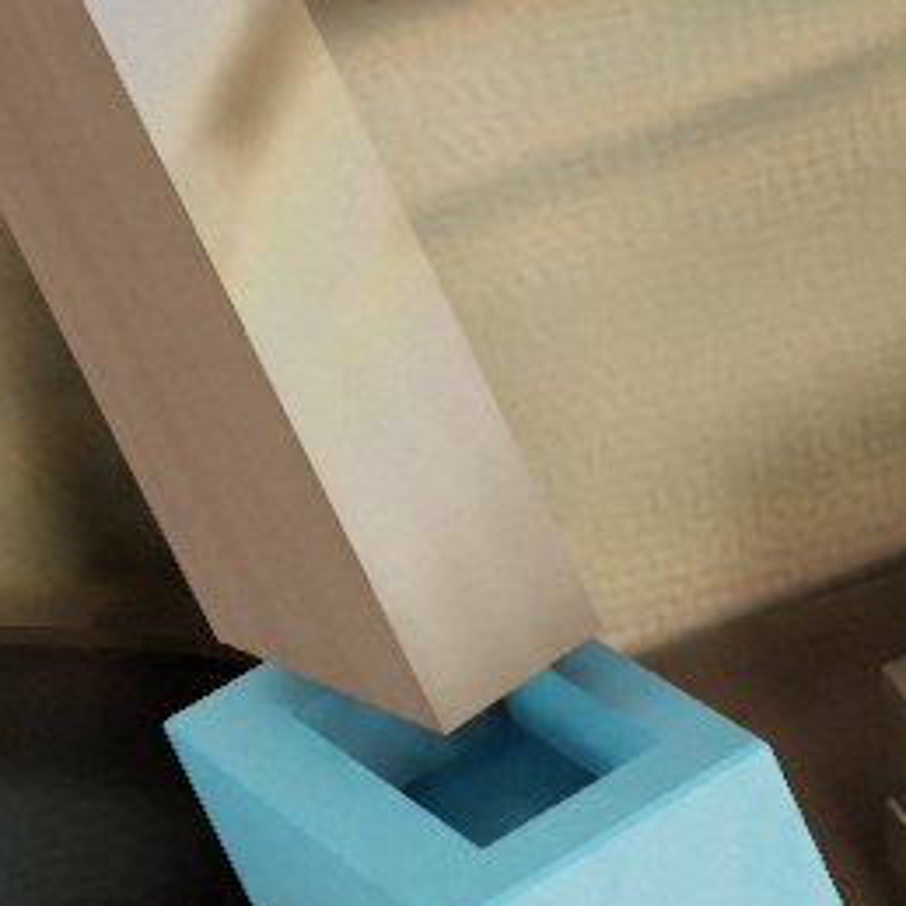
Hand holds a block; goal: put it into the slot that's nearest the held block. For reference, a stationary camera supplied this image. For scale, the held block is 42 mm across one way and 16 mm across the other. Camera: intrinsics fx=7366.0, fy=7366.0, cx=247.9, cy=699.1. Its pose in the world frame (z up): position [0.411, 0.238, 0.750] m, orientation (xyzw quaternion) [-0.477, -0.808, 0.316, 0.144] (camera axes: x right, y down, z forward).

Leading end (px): (405, 634)
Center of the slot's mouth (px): (471, 727)
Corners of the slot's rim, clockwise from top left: (291, 715), (462, 613), (663, 741), (481, 850)
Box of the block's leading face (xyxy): [217, 540, 604, 734]
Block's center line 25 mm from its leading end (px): (278, 377)
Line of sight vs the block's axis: 68 deg
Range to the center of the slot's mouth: 59.4 cm
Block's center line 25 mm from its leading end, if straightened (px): (281, 375)
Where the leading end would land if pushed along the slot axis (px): (428, 682)
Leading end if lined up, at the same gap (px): (448, 678)

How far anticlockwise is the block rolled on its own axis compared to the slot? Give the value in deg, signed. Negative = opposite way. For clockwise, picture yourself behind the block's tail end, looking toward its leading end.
+6

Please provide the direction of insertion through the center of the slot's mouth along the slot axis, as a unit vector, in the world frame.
[0.16, 0.50, -0.85]

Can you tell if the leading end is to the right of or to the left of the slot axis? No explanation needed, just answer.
Left

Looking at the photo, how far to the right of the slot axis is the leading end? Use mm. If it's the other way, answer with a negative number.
-2

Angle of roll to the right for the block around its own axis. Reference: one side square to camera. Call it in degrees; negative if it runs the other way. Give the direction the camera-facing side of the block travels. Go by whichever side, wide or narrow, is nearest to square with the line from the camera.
+19

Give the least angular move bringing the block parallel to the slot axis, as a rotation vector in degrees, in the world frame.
[0, 0, 0]

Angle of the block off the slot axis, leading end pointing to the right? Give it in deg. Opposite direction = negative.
+1

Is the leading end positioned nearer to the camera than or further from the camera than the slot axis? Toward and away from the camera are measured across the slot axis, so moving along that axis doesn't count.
Further

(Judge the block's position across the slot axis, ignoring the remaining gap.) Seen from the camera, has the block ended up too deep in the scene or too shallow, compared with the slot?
Too deep

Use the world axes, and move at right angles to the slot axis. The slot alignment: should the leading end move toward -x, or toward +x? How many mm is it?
7 mm +x
